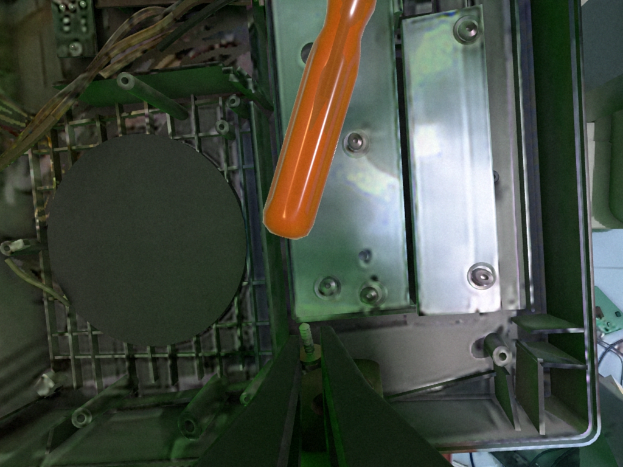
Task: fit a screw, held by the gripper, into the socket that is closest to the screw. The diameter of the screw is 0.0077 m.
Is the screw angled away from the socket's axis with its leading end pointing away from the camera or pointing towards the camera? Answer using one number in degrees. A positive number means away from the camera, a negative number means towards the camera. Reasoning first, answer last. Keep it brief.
If it were straight, the screw would be seen about 51° from end-on
It's seen about 51° from end-on
Its rear end leans 51 - 51 = 0°
Answer: 0
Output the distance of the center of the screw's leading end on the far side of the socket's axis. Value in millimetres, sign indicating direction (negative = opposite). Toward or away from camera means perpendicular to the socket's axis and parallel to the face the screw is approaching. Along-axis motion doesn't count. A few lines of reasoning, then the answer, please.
Leading end at [312, 359], socket at [325, 402]
Gap along the axis ≈ 13.1 mm
Pushed straight in, it lands at [323, 392]
Its miss has a component of 10.1 px away from the camera
Scale that way ≈ 2.54 px/mm
Offset = 10.1 / 2.54 = 4.0 mm
Answer: +4.0
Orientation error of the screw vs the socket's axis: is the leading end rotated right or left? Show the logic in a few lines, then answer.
Leading end at [312, 359]
10 mm back along its center line: [305, 331]
If it were straight, that would be at [302, 332]
The difference has a component of 3.3 px right
At about 3.58 px/mm, that's 3.3 / 3.58 = 0.9 mm
Its rear end leans asin(0.9 / 10) = 5° that way, so its leading end points left
Answer: Left
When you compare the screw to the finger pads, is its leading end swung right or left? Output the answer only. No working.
Right
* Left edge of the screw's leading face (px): [299, 363]
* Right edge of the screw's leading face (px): [324, 355]
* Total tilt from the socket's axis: 5°
